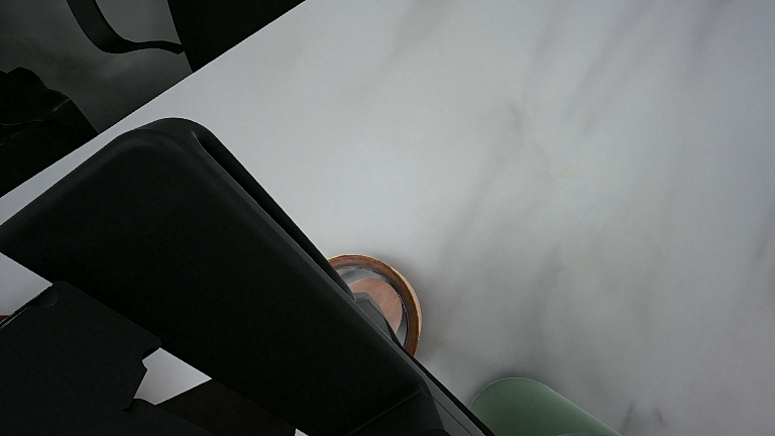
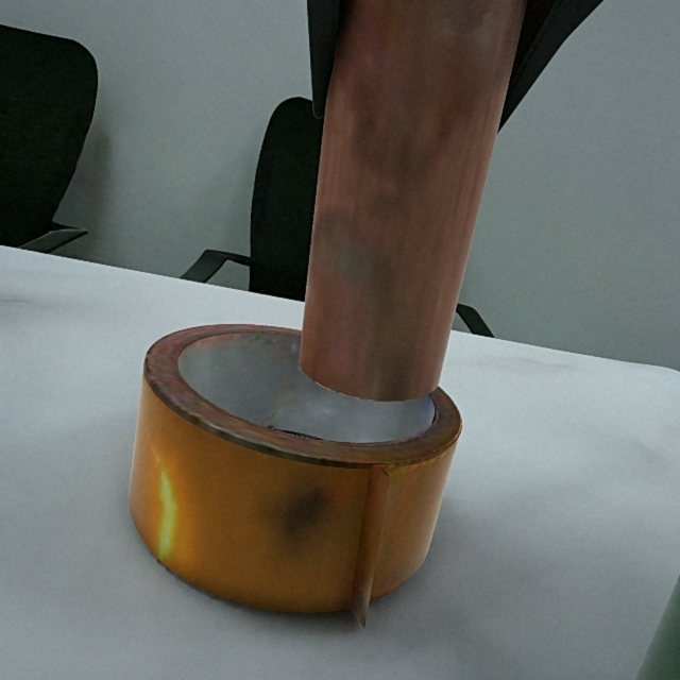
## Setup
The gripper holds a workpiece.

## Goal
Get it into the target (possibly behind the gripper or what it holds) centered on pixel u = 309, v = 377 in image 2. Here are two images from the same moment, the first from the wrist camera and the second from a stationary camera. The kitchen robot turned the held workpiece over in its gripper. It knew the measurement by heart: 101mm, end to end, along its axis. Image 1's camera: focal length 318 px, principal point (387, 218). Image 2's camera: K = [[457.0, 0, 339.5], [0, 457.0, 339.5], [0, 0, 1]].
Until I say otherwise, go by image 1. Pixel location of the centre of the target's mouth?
(350, 324)
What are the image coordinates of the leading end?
(370, 310)
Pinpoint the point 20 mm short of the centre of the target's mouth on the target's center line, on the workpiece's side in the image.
(343, 328)
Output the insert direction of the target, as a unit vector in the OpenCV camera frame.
[0.11, 0.20, 0.97]
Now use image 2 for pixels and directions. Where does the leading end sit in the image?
(368, 368)
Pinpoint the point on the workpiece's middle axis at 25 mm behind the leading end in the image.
(380, 290)
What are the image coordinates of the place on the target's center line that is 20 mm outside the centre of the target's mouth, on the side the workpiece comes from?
(323, 314)
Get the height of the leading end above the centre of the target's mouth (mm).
5.6
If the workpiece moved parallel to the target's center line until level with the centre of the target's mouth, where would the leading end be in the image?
(364, 385)
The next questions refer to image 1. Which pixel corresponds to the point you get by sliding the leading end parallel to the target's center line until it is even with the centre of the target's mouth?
(371, 309)
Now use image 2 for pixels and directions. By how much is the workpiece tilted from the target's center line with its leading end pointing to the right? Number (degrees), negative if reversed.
5
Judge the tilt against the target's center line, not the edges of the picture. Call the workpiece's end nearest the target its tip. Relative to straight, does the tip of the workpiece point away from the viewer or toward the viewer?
away
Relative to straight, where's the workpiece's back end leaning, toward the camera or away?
It's leaning toward the camera.
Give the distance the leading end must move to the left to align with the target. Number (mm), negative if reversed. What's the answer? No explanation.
16.8
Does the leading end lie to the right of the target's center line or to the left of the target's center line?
right
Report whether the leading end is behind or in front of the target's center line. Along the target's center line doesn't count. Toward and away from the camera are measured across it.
behind
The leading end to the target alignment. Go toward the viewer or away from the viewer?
toward
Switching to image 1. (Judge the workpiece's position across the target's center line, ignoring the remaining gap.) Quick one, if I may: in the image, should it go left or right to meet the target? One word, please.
left
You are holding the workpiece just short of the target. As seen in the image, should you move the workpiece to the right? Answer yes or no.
No
